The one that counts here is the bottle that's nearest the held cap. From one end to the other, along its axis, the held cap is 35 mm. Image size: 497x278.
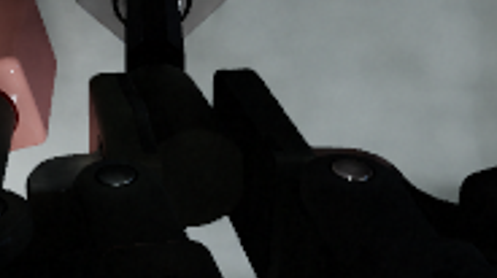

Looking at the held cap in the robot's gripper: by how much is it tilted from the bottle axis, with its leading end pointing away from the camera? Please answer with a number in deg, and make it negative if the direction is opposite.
11.1
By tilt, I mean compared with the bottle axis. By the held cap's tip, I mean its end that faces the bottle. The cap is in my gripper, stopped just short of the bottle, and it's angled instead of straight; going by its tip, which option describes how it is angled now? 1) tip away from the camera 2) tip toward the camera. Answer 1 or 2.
1
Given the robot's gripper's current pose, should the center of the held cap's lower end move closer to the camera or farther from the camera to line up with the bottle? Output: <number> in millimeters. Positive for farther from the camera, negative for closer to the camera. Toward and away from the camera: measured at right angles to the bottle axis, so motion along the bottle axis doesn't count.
0.1
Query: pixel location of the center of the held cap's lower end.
(155, 105)
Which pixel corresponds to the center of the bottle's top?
(154, 66)
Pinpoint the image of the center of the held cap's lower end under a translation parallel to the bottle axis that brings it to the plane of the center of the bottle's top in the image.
(154, 66)
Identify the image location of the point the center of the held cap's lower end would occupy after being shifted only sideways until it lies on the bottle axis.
(156, 106)
